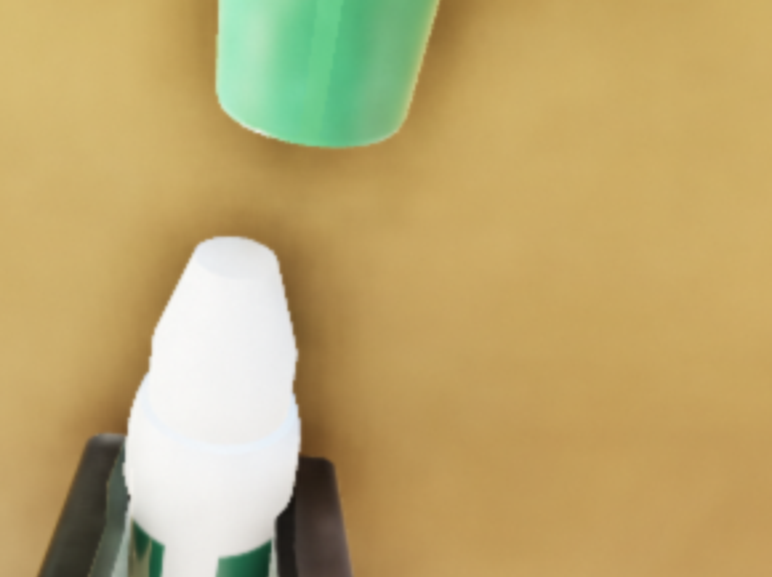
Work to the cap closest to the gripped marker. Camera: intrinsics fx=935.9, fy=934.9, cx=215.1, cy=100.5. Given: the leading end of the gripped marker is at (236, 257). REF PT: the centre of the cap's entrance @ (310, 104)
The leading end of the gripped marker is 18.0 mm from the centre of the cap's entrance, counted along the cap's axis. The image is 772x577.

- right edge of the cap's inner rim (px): (396, 116)
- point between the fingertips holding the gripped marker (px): (203, 517)
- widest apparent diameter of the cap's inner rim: 172 px
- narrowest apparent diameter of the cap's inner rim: 70 px
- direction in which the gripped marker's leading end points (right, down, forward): [0.10, -0.93, -0.35]
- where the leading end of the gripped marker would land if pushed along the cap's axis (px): (257, 86)
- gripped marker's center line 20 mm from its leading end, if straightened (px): (216, 416)
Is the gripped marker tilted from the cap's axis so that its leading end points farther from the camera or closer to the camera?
farther
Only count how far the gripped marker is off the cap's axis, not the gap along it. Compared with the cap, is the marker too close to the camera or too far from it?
Too far
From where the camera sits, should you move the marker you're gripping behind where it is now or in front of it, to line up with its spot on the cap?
In front
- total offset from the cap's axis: 5 mm
